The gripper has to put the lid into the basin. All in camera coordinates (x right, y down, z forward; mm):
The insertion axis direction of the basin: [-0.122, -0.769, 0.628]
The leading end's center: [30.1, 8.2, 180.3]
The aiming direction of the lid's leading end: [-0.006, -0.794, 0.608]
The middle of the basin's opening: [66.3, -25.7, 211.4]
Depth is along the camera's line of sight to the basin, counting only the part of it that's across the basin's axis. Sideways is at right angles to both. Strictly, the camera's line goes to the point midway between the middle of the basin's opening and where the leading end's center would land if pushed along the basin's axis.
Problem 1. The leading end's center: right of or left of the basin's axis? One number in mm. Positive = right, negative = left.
-37.0
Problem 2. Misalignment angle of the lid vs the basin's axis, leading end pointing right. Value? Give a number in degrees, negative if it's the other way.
7
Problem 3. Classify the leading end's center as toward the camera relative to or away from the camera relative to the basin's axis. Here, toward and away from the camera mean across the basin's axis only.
toward
